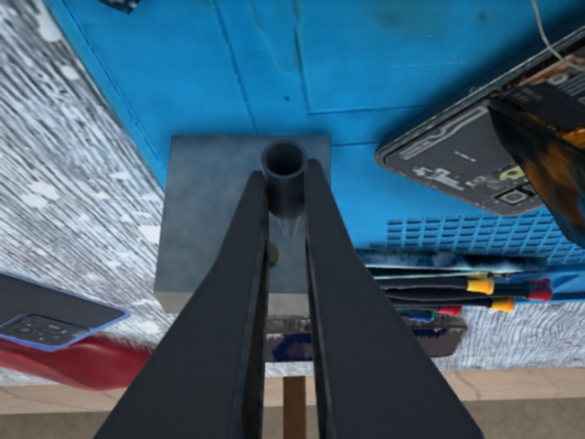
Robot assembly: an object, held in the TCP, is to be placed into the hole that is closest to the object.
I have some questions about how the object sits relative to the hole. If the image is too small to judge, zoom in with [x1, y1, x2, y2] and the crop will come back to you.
[190, 150, 370, 330]
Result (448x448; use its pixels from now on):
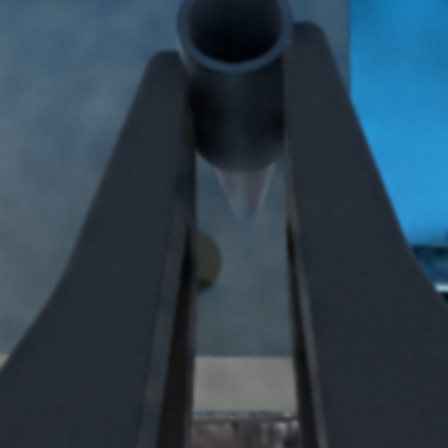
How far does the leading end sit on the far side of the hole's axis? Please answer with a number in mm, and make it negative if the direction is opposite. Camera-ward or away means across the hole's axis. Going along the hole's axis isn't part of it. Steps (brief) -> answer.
Leading end at (247, 208), hole at (182, 262)
Gap along the axis ≈ 24.2 mm
Pushed straight in, it lands at (251, 289)
Its miss has a component of 34.9 px closer to the camera
Scale that way ≈ 7.59 px/mm
Offset = 34.9 / 7.59 = 4.6 mm
Final answer: -4.6
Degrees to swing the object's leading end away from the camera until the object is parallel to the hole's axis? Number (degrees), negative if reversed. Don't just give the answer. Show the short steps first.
If it were straight, the object would be seen about 24° from end-on
It's seen about 24° from end-on
Its back end leans 24 - 24 = 0°
Final answer: 0
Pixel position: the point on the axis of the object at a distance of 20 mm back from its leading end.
(243, 125)
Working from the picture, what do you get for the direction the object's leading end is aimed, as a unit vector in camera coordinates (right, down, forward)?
[0.01, 0.43, 0.90]
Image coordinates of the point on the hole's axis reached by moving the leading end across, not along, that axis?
(169, 178)
